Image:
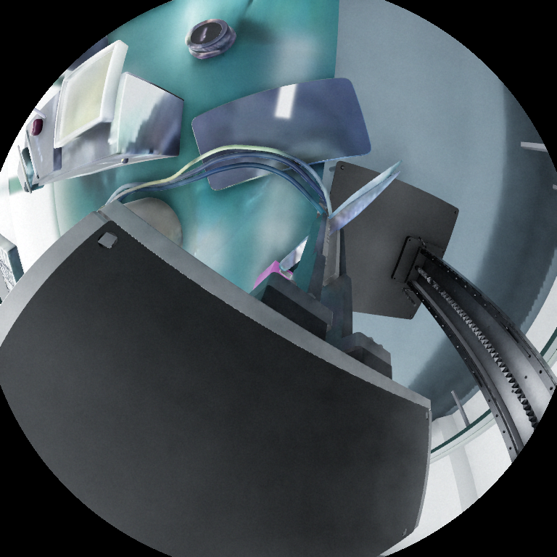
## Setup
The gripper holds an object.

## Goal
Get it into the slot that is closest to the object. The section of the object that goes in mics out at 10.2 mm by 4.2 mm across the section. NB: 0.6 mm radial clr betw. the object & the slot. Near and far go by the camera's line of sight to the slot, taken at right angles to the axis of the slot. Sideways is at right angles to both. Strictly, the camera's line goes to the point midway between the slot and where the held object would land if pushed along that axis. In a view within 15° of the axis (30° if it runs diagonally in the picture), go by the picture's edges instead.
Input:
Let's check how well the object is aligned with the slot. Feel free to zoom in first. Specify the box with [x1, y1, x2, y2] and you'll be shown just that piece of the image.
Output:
[240, 220, 340, 320]
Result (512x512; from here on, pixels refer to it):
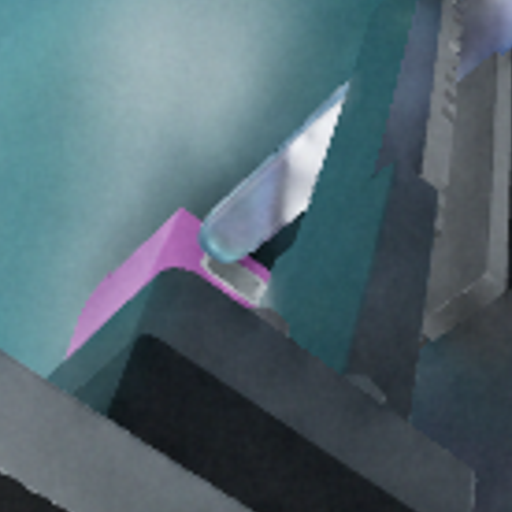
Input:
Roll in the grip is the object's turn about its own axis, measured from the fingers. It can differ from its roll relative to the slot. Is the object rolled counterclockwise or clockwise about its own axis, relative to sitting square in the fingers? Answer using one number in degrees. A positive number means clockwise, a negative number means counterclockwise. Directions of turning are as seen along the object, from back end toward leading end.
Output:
2
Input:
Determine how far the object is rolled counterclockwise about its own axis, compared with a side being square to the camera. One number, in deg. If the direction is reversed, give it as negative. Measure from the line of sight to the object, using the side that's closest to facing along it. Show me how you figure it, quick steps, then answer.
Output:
Across its leading end, its midline runs from (194, 238) to (227, 262)
Square to the camera, that would run from (197, 234) to (225, 266)
So it's rolled about 18° counterclockwise
Answer: 18
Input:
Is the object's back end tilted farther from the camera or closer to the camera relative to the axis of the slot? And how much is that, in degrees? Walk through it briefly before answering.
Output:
Leading end at (211, 250)
50 mm back along its center line: (396, 88)
If it were straight, that would be at (392, 92)
The difference has a component of 6.2 px farther from the camera
At about 3.47 px/mm, that's 6.2 / 3.47 = 1.8 mm
Its back end leans asin(1.8 / 50) = 2° that way, so its leading end points closer to the camera
Answer: Farther, 2 degrees
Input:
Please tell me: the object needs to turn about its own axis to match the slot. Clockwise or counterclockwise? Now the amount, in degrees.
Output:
0 degrees
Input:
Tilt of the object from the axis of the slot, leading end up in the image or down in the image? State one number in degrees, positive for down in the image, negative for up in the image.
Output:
0
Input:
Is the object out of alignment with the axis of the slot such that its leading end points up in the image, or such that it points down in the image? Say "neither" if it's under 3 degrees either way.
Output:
neither
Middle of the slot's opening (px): (234, 275)
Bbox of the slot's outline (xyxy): [204, 247, 262, 303]
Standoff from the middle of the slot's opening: 1.9 mm
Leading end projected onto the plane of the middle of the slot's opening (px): (205, 255)
